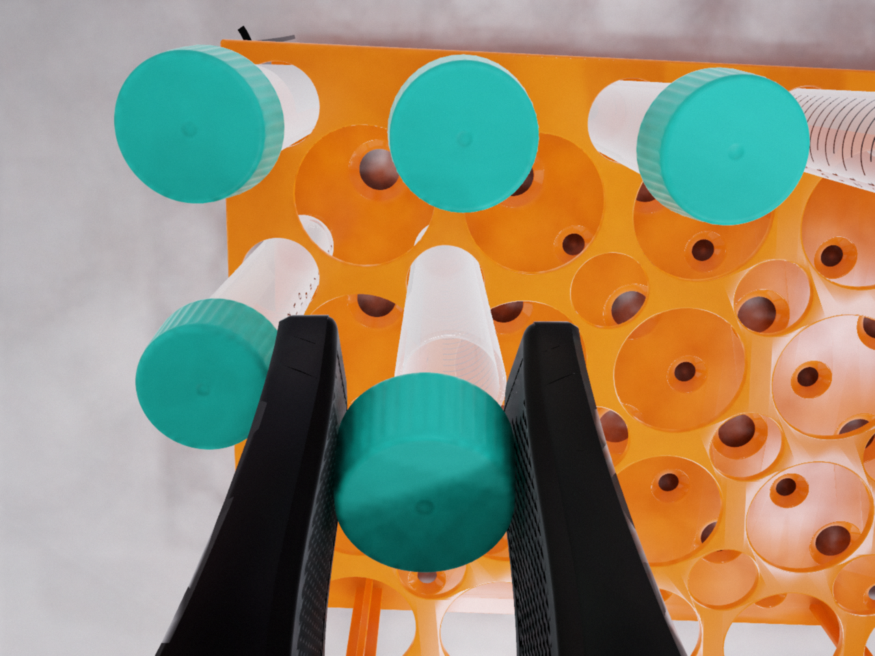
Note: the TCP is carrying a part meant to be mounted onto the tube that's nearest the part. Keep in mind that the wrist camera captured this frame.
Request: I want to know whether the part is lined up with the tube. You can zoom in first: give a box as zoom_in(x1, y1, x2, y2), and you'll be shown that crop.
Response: zoom_in(240, 260, 560, 580)
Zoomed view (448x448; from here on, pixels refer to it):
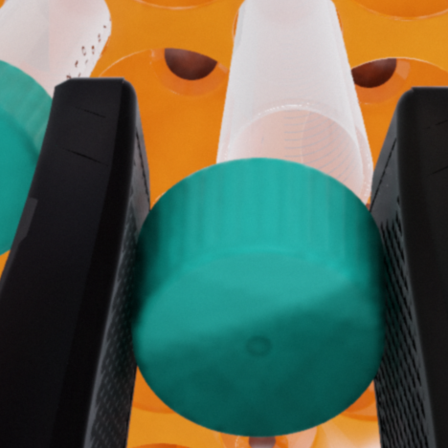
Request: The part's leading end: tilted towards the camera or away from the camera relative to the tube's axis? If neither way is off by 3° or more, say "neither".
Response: Towards
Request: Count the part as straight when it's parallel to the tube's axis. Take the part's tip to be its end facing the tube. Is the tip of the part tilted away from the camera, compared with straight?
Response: No
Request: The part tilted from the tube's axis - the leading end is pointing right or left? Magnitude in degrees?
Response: 0°
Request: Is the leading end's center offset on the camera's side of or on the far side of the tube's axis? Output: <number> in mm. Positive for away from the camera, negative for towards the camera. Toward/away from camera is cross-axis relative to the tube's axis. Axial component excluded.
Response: -0.4
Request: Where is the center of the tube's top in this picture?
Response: (294, 174)
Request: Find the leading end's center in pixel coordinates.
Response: (259, 260)
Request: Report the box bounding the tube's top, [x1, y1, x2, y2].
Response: [214, 100, 372, 246]
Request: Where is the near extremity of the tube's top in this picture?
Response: (294, 98)
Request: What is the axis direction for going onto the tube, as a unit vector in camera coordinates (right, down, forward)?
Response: [0.00, -0.31, 0.95]
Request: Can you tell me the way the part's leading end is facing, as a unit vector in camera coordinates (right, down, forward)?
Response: [0.00, -0.48, 0.88]
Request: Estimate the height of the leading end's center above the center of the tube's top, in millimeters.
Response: 21.1 mm
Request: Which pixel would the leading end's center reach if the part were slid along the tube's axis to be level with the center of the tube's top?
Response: (262, 170)
